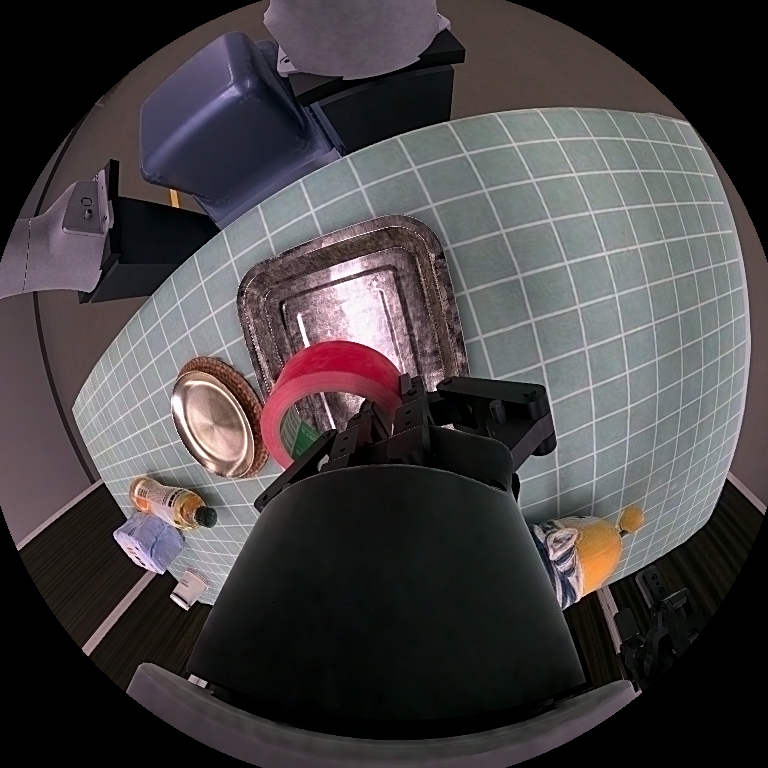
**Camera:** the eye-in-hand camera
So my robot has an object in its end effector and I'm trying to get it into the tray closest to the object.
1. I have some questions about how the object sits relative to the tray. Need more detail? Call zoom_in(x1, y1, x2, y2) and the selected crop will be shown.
zoom_in(170, 170, 600, 600)
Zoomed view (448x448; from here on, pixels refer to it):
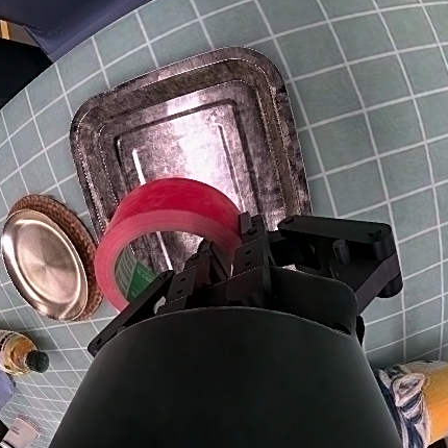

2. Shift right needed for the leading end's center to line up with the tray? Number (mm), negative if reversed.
5.7

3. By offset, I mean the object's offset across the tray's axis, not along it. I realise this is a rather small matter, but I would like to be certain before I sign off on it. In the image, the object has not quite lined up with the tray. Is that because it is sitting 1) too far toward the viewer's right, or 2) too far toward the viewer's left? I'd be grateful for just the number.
2

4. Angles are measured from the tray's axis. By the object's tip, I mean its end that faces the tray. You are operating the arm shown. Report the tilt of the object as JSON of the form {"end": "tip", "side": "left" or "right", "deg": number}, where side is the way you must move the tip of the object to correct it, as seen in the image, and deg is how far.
{"end": "tip", "side": "right", "deg": 12}

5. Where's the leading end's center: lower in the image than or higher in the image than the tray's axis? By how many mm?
4.7 mm lower

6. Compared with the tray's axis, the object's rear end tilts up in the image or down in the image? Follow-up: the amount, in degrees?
14 degrees down

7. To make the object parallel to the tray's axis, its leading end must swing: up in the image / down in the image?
Down
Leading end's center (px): [178, 242]
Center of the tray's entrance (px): [193, 226]
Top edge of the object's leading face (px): [174, 177]
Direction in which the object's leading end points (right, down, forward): [-0.06, -0.52, 0.85]
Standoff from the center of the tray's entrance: 22.6 mm
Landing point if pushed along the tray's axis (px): [187, 232]
